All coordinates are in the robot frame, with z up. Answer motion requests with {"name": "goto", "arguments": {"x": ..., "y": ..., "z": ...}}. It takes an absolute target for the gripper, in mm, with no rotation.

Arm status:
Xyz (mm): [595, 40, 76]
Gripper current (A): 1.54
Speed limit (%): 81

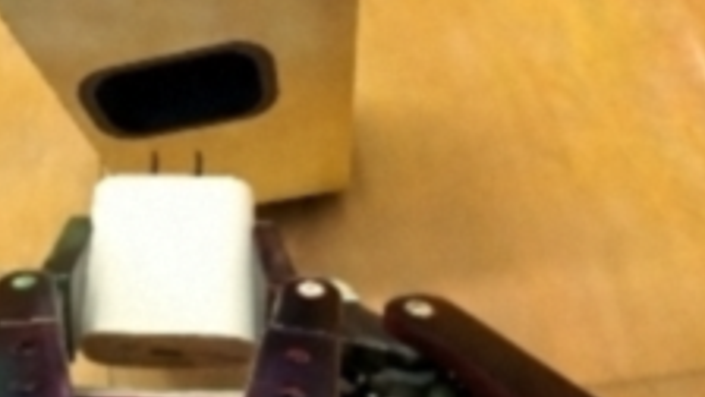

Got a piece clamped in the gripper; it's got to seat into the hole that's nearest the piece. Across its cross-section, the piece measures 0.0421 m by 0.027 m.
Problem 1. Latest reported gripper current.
1.54 A
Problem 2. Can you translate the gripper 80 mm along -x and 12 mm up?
{"name": "goto", "arguments": {"x": 515, "y": 40, "z": 88}}
